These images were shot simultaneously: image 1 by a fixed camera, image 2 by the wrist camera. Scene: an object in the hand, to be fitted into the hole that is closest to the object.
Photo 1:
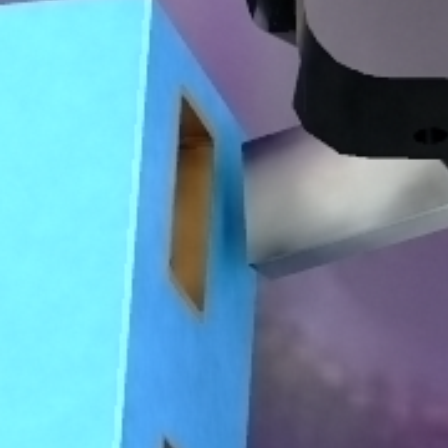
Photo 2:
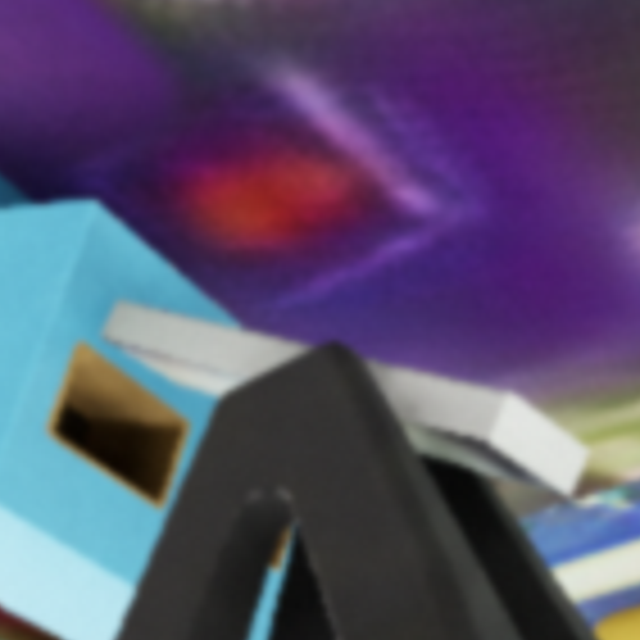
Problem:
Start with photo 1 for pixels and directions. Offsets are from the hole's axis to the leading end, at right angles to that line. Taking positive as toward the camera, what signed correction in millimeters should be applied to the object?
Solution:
+9.1 mm

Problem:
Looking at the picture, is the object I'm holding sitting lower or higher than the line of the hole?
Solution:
lower

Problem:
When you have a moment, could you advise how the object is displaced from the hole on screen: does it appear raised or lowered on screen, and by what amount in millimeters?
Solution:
Lowered, 1.2 mm

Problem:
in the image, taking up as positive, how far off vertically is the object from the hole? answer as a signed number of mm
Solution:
-1.2 mm

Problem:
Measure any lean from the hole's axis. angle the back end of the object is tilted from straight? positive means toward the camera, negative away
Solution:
+10°

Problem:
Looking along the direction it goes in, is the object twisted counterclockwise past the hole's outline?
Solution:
Yes.

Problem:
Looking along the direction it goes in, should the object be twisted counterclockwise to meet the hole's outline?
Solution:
No.

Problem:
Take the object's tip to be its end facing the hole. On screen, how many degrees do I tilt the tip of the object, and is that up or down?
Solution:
10°, up

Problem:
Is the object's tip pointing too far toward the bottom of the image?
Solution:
Yes

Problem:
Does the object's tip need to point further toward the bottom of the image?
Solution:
No
